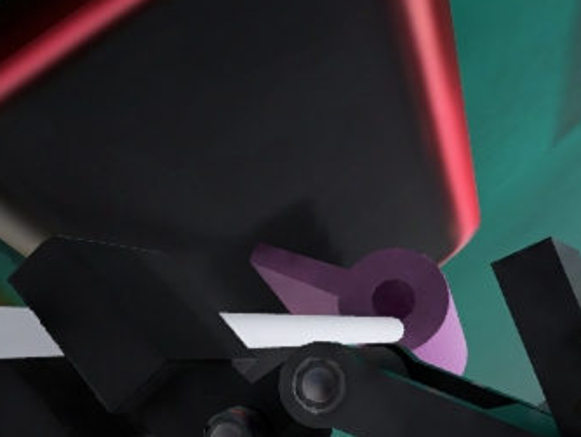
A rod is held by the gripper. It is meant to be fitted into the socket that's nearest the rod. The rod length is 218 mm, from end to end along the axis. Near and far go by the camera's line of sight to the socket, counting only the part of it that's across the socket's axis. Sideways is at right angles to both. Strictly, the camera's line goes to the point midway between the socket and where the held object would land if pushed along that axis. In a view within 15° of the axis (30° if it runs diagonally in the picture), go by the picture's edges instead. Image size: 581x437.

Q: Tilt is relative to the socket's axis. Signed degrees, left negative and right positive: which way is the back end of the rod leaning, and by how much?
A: -16°

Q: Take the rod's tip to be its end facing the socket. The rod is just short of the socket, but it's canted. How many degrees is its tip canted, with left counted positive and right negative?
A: -16°

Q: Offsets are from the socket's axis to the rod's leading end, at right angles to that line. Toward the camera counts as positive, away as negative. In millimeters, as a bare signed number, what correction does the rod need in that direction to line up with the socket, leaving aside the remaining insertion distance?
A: -6.0

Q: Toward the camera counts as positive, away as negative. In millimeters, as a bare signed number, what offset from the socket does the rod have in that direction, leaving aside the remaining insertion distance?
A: 6.0

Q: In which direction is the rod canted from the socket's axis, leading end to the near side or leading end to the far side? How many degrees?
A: 10° to the far side

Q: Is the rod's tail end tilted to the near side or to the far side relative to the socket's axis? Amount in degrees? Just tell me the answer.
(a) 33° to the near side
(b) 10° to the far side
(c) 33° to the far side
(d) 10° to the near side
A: d
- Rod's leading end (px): (393, 329)
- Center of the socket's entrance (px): (393, 300)
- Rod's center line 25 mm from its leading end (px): (346, 330)
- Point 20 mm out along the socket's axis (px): (377, 266)
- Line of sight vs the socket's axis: 20°
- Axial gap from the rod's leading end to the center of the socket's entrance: 1.6 mm
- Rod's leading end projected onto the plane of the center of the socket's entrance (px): (394, 332)
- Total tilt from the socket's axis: 19°
